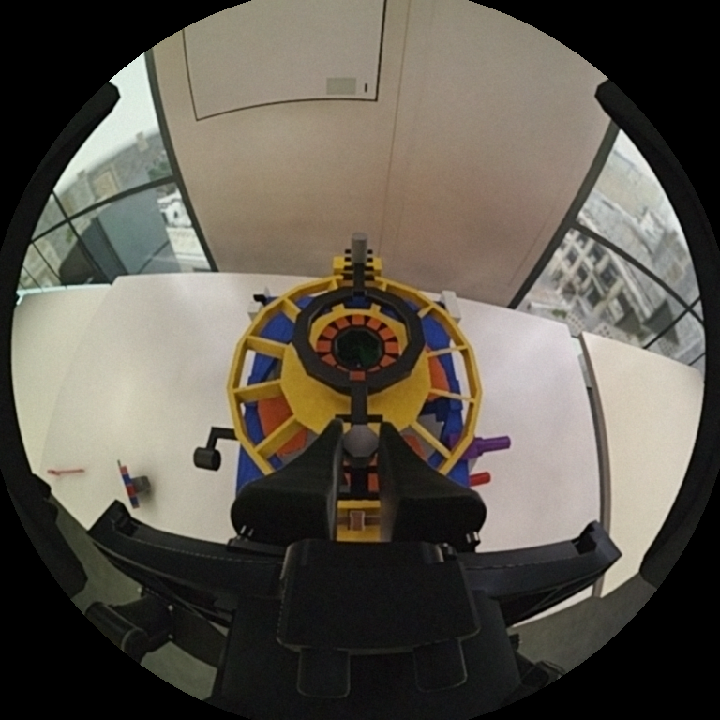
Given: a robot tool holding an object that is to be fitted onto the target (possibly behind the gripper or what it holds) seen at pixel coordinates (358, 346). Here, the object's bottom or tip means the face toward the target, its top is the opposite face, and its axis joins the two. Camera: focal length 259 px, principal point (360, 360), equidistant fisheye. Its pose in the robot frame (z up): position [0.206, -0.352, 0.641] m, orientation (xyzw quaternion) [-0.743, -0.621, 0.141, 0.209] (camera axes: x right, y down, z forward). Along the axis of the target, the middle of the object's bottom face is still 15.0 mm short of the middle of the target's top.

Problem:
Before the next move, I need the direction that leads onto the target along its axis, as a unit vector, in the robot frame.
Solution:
[0.00, 0.00, -1.00]

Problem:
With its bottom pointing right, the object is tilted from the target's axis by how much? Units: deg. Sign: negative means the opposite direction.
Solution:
1

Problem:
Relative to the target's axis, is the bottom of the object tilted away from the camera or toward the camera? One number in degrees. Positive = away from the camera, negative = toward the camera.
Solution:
-5

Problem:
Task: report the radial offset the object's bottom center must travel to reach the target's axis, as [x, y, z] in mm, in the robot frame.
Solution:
[-0.6, 0.5, 0.0]

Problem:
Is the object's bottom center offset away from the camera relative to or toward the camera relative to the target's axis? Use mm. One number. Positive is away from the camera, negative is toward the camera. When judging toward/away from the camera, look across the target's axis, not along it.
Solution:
-0.7

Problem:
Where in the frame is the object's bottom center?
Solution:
(358, 335)

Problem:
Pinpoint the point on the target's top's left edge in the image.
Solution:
(315, 343)

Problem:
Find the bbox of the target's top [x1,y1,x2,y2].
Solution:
[316, 313, 400, 385]

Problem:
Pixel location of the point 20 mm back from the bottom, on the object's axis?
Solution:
(359, 314)

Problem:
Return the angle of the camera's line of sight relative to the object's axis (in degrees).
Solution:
40

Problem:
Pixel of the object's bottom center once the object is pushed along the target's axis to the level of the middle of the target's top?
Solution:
(357, 347)

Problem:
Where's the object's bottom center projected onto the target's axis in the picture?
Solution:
(359, 334)
